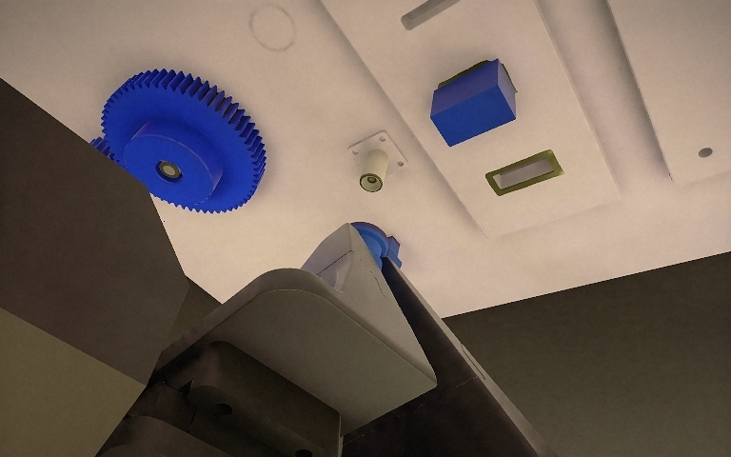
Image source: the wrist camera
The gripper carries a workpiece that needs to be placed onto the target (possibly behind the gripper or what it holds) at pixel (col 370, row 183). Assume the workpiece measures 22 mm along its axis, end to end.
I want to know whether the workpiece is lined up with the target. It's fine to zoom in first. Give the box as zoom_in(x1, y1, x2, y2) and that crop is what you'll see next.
zoom_in(300, 130, 450, 280)
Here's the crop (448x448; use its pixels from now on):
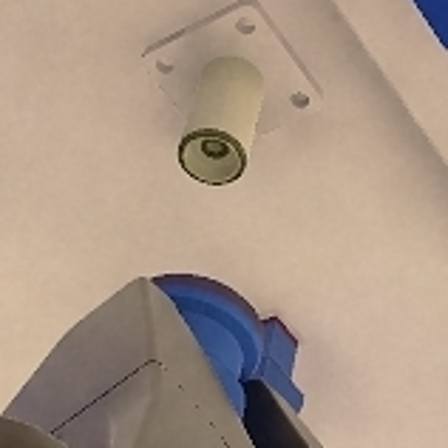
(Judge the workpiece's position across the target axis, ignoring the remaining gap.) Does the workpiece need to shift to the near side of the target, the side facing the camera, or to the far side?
far
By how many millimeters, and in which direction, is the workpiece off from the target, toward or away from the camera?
6.9 mm toward the camera
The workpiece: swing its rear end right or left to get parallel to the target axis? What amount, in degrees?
right, 1°
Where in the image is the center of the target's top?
[211, 159]
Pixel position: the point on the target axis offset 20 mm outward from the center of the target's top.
[180, 278]
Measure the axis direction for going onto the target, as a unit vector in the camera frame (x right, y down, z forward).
[0.18, -0.71, 0.69]
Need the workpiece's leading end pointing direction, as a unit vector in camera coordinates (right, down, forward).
[0.19, -0.70, 0.68]
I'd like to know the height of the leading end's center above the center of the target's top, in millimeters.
31.8 mm
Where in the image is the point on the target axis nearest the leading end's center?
[158, 358]
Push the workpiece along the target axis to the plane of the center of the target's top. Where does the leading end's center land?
[244, 121]
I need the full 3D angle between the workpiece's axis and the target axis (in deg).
1°
